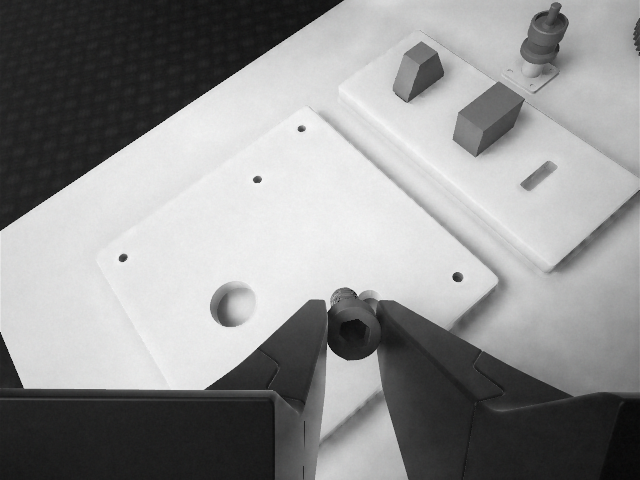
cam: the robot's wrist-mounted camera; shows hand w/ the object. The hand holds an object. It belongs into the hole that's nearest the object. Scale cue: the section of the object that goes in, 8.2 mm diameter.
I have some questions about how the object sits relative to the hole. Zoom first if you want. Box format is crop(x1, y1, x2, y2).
crop(240, 170, 450, 380)
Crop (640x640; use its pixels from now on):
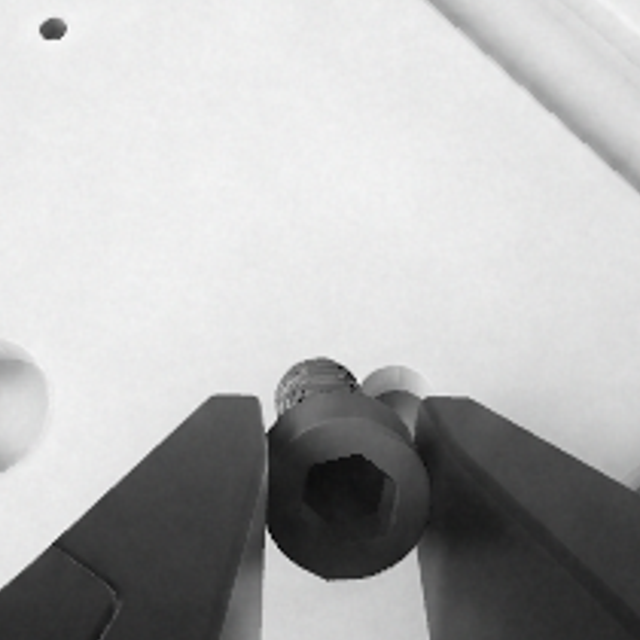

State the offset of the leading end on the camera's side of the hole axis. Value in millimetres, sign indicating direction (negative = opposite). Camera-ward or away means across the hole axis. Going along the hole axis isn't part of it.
5.7

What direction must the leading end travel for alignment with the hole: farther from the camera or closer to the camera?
farther

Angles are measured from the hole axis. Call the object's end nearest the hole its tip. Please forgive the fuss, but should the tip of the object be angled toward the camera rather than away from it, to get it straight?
Yes

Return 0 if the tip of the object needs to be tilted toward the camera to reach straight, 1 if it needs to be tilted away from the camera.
0

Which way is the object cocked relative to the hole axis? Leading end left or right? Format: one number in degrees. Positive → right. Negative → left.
-3

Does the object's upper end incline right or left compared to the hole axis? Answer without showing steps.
right

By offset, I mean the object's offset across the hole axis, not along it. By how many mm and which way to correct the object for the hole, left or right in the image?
7.9 mm right
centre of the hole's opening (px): (395, 403)
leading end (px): (317, 398)
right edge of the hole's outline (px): (434, 396)
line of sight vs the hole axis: 17°
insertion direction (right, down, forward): [0.13, 0.42, 0.90]
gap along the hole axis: 24.8 mm
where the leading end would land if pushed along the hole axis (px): (335, 463)
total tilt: 34°
